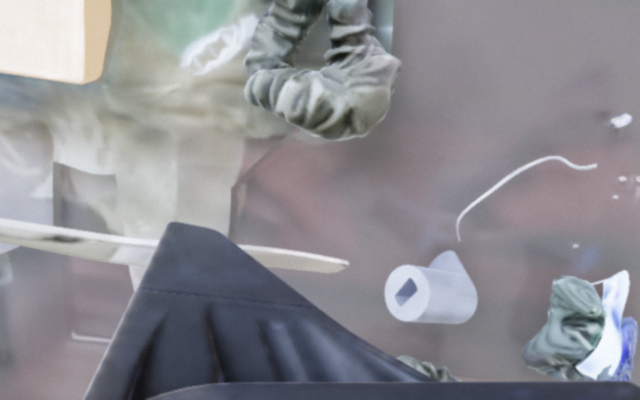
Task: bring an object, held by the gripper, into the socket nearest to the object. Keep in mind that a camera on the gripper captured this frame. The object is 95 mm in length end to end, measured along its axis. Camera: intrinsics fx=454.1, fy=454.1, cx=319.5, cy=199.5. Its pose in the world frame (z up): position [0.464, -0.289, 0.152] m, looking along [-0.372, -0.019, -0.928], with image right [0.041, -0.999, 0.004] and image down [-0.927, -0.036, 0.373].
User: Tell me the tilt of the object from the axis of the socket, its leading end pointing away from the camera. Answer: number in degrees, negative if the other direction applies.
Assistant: 0

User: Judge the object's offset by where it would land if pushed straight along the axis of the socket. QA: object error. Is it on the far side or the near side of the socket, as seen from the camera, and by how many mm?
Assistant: Far side, 2.6 mm

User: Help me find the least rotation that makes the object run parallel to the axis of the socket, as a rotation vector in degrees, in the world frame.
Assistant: [-1, 1, -1]

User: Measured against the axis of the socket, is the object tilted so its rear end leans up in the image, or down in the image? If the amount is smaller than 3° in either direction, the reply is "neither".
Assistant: neither

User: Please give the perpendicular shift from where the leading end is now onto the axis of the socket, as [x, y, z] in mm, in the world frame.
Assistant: [-3.3, -1.2, 4.3]

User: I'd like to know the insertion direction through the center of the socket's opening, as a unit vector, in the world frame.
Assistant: [-0.39, -0.76, -0.52]
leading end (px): (344, 267)
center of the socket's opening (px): (405, 292)
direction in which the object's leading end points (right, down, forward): [0.74, 0.18, 0.65]
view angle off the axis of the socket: 38°
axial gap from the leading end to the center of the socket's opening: 24.5 mm
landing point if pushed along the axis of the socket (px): (400, 275)
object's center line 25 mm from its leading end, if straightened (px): (270, 256)
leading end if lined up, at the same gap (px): (348, 286)
